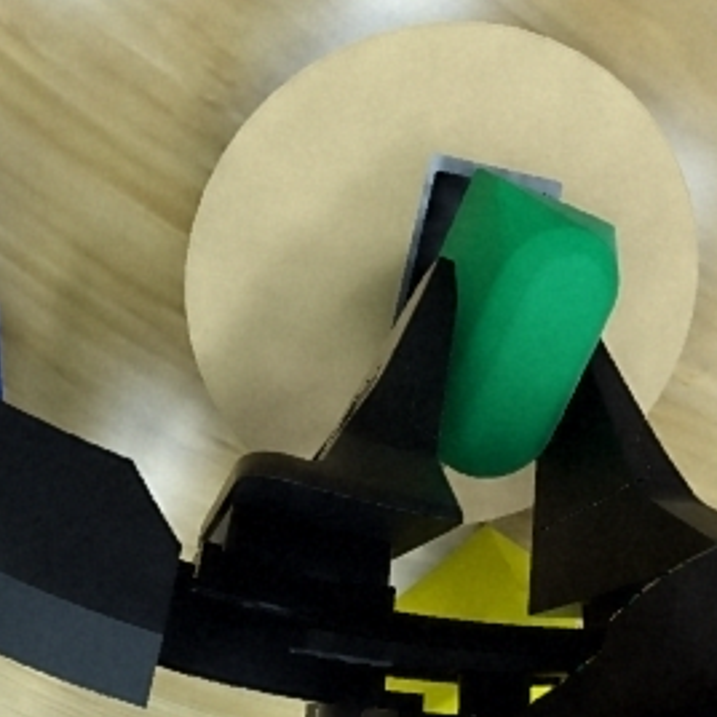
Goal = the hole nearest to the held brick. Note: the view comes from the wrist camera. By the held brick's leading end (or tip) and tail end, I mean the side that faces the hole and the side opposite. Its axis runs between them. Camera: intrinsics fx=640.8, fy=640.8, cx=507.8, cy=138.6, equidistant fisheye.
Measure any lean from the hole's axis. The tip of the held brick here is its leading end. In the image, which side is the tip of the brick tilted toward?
Right
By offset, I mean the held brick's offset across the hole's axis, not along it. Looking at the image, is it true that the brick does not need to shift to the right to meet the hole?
Yes
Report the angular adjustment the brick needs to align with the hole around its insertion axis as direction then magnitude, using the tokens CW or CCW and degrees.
CCW 10
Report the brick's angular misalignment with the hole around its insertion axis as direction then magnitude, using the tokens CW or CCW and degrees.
CW 10
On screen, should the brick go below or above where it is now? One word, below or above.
below
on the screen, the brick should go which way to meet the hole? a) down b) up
a
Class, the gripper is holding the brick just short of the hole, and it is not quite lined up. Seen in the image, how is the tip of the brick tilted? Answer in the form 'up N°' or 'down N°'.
up 2°
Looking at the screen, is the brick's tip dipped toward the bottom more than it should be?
No
